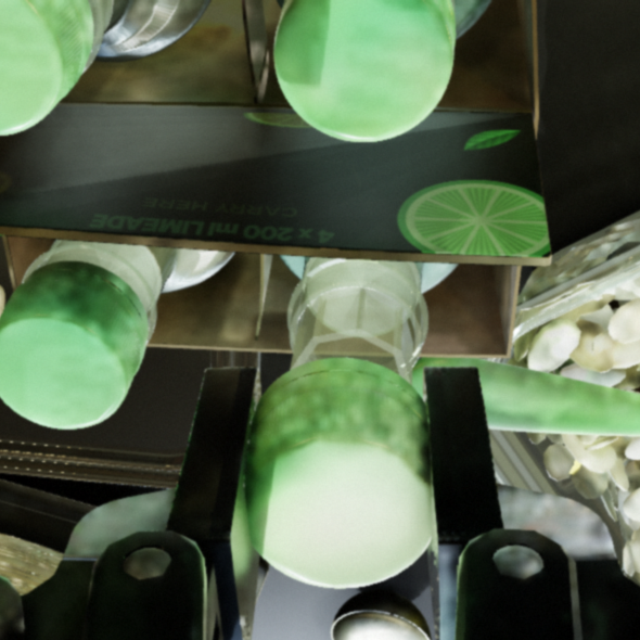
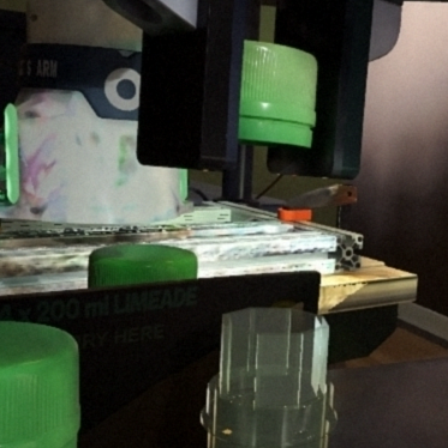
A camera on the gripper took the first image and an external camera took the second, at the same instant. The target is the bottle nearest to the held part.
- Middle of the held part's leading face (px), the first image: (341,434)
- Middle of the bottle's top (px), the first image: (350,379)
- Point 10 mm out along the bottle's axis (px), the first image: (346,414)
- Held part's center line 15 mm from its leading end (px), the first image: (339,502)
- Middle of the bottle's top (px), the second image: (275,320)
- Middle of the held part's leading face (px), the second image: (246,142)
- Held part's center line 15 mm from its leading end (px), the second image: (251,65)
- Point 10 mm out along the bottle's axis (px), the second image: (278,268)
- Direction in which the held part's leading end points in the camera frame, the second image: [-0.08, 0.99, 0.09]
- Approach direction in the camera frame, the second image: [-0.08, 0.98, 0.17]
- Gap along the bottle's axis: 32.6 mm
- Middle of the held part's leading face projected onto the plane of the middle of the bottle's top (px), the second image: (239,304)
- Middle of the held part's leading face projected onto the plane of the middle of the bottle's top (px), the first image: (355,311)
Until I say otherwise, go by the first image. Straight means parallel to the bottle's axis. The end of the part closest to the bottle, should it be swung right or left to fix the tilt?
It should be swung right.
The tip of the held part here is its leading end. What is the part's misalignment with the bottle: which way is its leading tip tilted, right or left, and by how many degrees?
Left, 3 degrees
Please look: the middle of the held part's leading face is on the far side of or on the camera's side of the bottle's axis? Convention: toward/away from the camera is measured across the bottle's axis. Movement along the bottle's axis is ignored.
Camera's side
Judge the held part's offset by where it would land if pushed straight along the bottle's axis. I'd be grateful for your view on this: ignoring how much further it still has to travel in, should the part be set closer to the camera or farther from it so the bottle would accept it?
farther
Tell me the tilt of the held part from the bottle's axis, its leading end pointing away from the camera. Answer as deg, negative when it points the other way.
3
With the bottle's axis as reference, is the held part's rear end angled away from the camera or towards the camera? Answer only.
Towards
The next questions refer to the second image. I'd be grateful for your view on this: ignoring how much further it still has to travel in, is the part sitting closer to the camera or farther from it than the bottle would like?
farther
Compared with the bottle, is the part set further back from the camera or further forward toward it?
Further back
